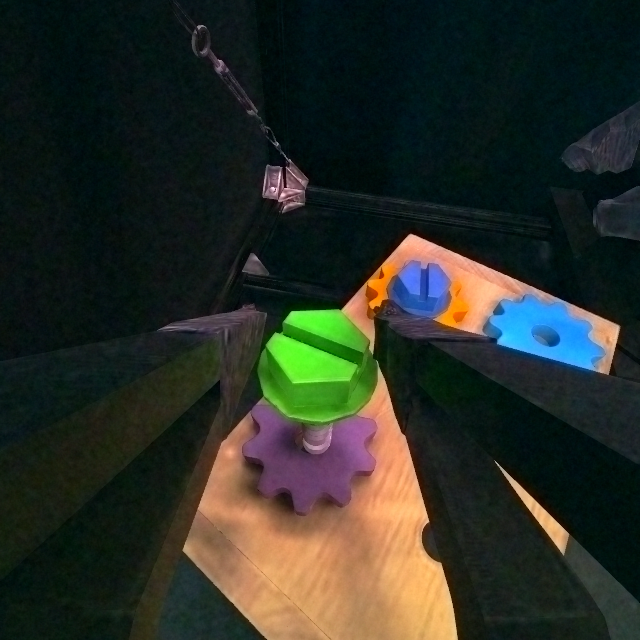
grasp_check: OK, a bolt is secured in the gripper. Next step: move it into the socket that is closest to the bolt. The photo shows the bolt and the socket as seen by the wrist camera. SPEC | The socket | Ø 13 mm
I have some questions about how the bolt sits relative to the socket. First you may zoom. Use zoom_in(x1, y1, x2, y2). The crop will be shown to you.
zoom_in(250, 340, 400, 490)
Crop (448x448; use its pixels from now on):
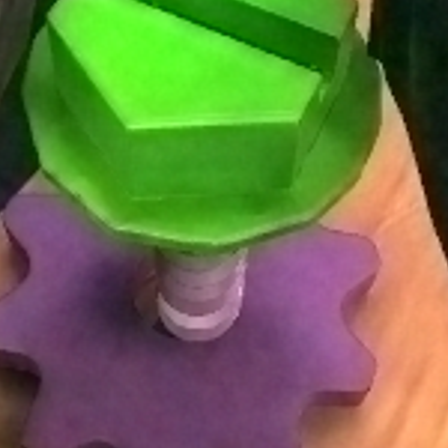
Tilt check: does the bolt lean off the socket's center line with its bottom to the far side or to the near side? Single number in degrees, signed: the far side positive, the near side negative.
-5.4
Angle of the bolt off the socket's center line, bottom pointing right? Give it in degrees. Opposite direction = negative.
0.4
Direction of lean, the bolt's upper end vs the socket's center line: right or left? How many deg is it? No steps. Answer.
Left, 0.4°
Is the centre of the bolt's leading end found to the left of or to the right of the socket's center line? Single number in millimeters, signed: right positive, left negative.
2.2
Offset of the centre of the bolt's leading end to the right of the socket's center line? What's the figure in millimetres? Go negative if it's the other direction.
2.2
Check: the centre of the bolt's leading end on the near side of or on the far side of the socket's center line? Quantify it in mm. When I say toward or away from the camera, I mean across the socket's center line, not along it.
Near side, 3.1 mm
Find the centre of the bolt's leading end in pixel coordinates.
(198, 301)
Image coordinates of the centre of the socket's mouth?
(182, 286)
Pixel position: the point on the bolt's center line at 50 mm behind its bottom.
(202, 76)
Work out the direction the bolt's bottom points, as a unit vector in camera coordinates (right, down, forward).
[-0.01, 0.68, 0.74]
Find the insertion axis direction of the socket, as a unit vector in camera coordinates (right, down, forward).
[-0.02, 0.60, 0.80]
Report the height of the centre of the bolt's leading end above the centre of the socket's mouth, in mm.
3.5 mm
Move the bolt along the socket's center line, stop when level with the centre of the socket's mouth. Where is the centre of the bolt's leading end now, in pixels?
(198, 310)
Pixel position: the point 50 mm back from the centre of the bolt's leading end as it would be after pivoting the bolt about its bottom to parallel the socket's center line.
(205, 121)
